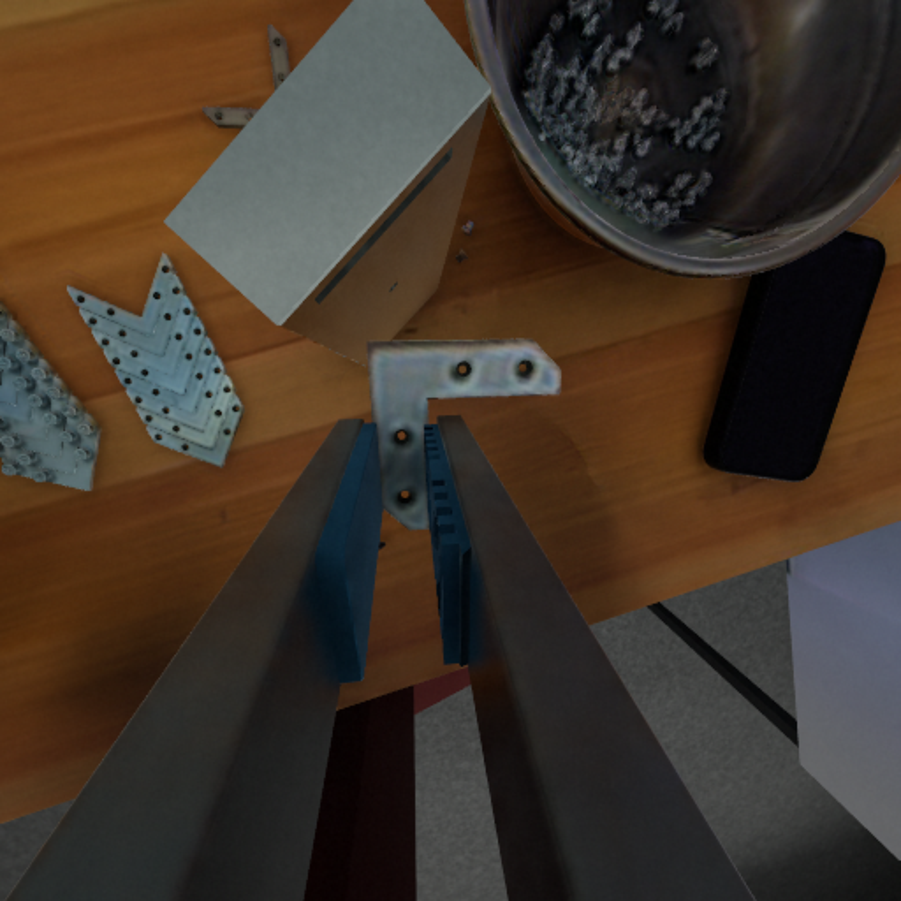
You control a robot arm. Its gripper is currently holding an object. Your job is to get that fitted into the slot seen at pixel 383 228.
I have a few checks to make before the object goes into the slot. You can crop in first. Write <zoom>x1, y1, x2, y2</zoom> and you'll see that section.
<zoom>90, 90, 590, 590</zoom>
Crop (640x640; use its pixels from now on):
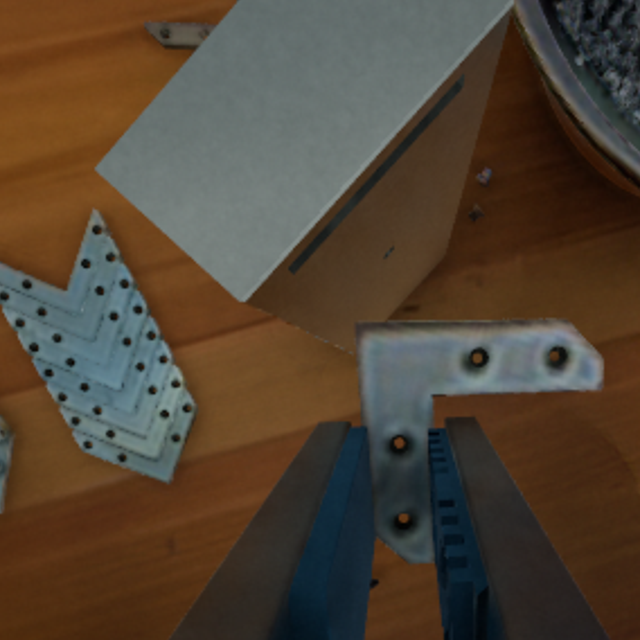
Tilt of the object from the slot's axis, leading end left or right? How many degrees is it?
left, 0.8°
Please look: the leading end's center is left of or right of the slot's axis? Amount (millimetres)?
left, 19.3 mm
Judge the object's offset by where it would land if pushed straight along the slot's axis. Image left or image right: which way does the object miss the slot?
Image left
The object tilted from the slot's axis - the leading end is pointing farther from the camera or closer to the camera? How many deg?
closer, 0.3°
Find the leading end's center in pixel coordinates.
(354,322)
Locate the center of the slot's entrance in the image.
(376,177)
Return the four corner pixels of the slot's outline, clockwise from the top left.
(465,70), (462,87), (293,274), (287,268)
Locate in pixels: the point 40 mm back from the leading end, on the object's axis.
(514,472)
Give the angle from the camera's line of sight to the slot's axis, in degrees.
72.3°
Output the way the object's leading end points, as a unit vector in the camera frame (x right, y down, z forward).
[-0.72, -0.66, -0.21]
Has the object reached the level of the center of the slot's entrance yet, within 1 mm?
no
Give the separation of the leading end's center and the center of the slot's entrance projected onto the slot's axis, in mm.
12.0 mm
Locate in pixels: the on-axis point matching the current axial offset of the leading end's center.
(430,235)
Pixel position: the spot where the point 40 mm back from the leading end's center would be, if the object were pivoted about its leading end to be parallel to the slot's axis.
(512,474)
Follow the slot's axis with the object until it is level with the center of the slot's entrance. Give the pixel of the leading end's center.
(300,270)
